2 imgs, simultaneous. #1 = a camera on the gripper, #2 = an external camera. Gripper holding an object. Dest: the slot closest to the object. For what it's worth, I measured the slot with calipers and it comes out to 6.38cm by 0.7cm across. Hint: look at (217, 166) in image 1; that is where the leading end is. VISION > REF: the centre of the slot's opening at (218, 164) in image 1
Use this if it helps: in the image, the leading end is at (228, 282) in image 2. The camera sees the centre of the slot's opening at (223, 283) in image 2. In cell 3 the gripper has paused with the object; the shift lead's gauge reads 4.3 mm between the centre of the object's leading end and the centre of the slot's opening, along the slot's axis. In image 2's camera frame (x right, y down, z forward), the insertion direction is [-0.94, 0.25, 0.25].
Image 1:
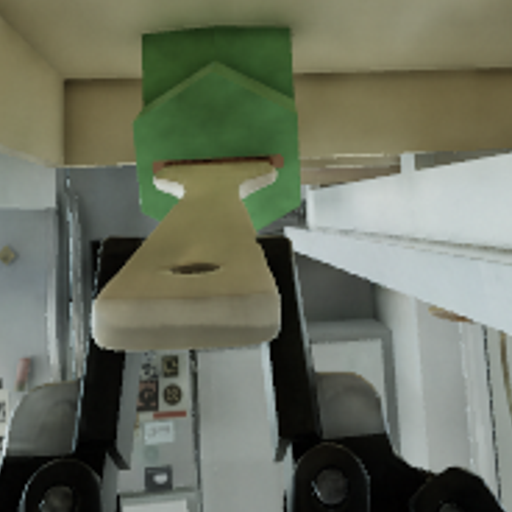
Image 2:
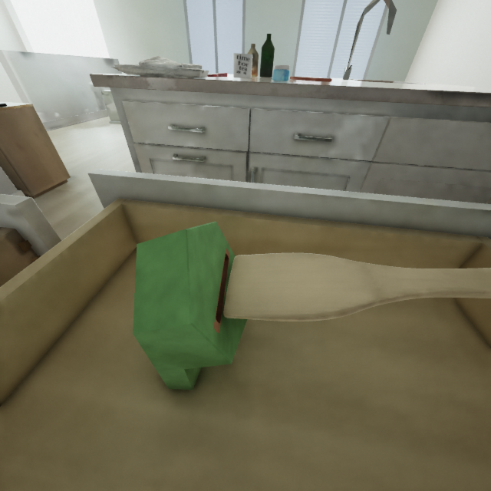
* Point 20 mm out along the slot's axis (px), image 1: (215, 176)
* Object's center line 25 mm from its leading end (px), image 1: (216, 170)
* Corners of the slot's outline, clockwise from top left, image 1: (162, 161), (272, 156), (273, 167), (163, 173)
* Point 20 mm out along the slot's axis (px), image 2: (247, 278)
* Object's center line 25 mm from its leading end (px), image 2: (261, 282)
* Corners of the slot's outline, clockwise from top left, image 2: (225, 252), (228, 258), (220, 324), (215, 319)
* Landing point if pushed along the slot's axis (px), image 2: (223, 283)
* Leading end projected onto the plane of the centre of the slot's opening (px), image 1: (217, 164)

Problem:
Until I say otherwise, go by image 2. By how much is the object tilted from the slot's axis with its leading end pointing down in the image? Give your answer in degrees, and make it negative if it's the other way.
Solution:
-12

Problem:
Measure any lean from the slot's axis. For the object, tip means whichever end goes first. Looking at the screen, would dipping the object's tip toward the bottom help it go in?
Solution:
Yes

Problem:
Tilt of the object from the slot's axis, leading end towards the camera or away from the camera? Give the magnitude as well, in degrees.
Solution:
8° towards

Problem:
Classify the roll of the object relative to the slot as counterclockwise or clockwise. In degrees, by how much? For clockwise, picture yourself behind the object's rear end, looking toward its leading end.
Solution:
1° clockwise
